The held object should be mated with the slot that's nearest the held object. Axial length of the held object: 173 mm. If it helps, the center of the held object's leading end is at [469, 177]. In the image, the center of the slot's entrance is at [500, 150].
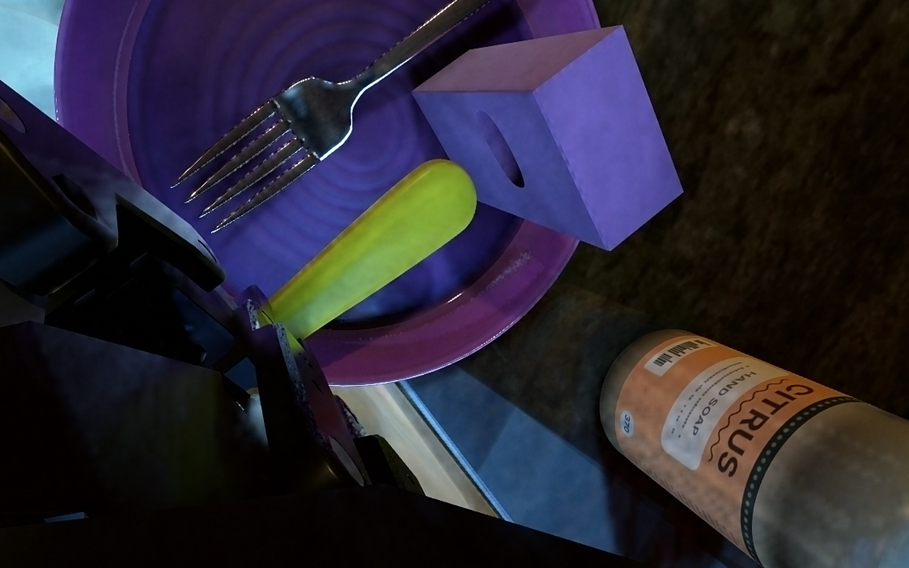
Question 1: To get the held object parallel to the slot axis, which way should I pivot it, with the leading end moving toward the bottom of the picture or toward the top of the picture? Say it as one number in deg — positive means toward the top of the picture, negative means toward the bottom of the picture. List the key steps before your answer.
Leading end at [469, 177]
50 mm back along its center line: [328, 285]
If it were straight, that would be at [327, 283]
The difference has a component of 1.7 px toward the bottom of the picture
At about 3.66 px/mm, that's 1.7 / 3.66 = 0.5 mm
Its back end leans asin(0.5 / 50) = 1° that way, so its leading end points toward the top of the picture
So: -1
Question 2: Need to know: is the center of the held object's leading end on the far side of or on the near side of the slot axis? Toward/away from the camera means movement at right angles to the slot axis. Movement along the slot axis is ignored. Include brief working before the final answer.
Leading end at [469, 177], slot at [500, 150]
Gap along the axis ≈ 14.2 mm
Pushed straight in, it lands at [507, 148]
Its miss has a component of 6.8 px to the near side
Scale that way ≈ 1.29 px/mm
Offset = 6.8 / 1.29 = 5.3 mm
So: Near side
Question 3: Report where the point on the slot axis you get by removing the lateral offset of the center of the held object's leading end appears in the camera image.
[463, 178]
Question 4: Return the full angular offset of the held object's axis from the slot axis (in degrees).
1
